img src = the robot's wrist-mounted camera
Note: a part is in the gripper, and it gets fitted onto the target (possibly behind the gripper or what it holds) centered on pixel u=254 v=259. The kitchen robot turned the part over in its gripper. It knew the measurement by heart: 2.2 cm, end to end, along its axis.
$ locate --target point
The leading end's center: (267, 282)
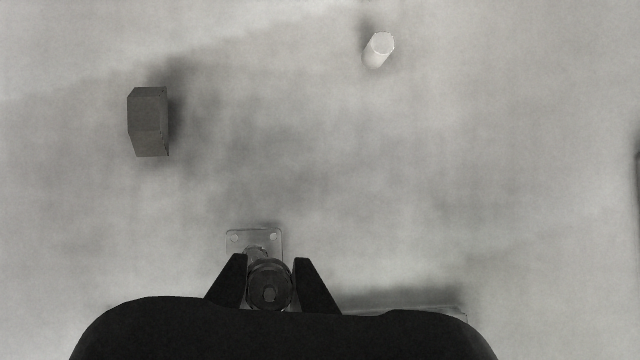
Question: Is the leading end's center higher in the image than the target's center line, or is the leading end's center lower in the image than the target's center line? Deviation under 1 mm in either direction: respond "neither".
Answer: lower

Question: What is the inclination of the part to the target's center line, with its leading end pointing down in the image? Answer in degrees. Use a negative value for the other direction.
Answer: -3.6

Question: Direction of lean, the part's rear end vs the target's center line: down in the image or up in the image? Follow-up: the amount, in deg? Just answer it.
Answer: down, 3.6 deg

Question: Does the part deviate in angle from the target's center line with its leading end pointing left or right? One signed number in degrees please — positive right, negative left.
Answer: -0.5

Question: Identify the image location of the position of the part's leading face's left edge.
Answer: (242, 282)

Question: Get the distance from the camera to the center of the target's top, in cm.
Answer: 20.0 cm

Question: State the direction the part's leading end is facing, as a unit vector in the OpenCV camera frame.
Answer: [-0.10, 0.00, 0.99]

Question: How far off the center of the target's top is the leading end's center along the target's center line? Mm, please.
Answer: Can't tell exactly when looking along the axis: about 0 to 17 mm. A look from the side would help.

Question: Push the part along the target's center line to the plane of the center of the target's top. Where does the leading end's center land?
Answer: (267, 280)

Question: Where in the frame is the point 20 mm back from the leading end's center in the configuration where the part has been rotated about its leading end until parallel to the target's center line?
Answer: (268, 288)

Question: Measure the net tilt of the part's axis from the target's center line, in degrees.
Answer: 3.6 deg
